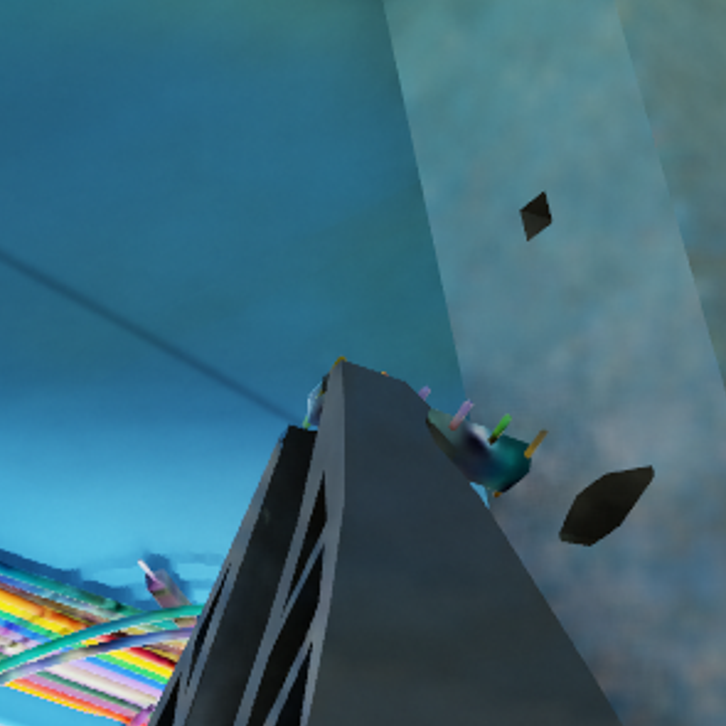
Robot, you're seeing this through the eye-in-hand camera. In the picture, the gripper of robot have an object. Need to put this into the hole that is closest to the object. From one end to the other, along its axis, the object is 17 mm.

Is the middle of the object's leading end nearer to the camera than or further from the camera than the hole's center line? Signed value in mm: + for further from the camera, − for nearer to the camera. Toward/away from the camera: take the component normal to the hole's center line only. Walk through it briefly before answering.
Leading end at (531, 468), hole at (606, 504)
Gap along the axis ≈ 7.2 mm
Pushed straight in, it lands at (604, 482)
Its miss has a component of 5.4 px further from the camera
Scale that way ≈ 9.69 px/mm
Offset = 5.4 / 9.69 = 0.6 mm
Final answer: 0.6

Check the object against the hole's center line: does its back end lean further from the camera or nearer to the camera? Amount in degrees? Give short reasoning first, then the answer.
Leading end at (531, 468)
10 mm back along its center line: (407, 422)
If it were straight, that would be at (421, 446)
The difference has a component of 23.0 px further from the camera
At about 9.41 px/mm, that's 23.0 / 9.41 = 2.4 mm
Its back end leans asin(2.4 / 10) = 14° that way, so its leading end points nearer to the camera
Final answer: Further, 14°

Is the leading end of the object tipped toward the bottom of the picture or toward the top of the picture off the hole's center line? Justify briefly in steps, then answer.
Leading end at (531, 468)
10 mm back along its center line: (407, 422)
If it were straight, that would be at (421, 446)
The difference has a component of 21.0 px toward the top of the picture
At about 15.21 px/mm, that's 21.0 / 15.21 = 1.4 mm
Its back end leans asin(1.4 / 10) = 8° that way, so its leading end points toward the bottom of the picture
Final answer: Down
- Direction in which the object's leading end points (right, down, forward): [0.80, 0.39, 0.46]
